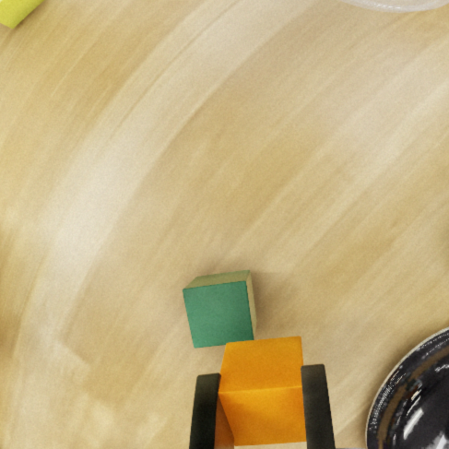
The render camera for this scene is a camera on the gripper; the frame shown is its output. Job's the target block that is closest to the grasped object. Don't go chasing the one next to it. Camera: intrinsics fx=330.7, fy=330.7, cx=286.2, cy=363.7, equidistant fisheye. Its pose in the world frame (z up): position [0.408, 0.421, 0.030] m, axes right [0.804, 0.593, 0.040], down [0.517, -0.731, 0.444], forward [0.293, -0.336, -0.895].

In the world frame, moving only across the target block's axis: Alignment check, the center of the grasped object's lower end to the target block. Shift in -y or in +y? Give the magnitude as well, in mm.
0.8 mm +y
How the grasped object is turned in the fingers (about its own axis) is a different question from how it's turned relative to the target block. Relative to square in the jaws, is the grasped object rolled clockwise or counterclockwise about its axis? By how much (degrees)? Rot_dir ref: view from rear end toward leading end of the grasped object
0 degrees
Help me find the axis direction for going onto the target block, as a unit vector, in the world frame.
[0.00, 0.00, -1.00]
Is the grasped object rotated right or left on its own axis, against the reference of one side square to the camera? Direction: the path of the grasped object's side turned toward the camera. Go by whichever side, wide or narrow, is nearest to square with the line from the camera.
Left
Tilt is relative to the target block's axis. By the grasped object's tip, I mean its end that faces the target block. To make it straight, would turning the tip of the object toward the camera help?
No
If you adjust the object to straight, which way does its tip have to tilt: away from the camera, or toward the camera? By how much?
Away from the camera, 13 degrees
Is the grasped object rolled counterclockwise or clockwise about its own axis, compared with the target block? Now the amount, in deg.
1 degree counterclockwise
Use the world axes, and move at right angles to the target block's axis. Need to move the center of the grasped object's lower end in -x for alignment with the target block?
Yes
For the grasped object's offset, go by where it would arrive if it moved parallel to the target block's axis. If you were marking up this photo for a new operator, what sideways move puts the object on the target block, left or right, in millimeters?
Left, 22.7 mm
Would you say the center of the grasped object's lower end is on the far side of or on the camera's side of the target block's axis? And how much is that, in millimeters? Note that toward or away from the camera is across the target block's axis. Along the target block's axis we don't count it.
10.0 mm to the far side
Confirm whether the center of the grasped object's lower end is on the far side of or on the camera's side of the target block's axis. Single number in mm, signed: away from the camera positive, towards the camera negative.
+10.0
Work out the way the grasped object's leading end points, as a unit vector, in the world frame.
[-0.11, 0.20, -0.97]
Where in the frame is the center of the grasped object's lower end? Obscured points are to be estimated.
[268, 367]
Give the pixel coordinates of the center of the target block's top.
[218, 316]
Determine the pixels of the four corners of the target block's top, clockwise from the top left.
[181, 289], [246, 280], [254, 342], [193, 349]
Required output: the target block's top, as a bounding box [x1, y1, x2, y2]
[181, 280, 254, 349]
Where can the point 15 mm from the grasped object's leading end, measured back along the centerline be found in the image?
[266, 396]
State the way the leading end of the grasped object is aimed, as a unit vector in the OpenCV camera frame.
[-0.01, -0.64, 0.77]
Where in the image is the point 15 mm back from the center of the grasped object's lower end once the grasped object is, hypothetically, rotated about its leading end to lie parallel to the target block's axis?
[267, 388]
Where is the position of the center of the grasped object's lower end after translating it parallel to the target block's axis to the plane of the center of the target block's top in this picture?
[268, 350]
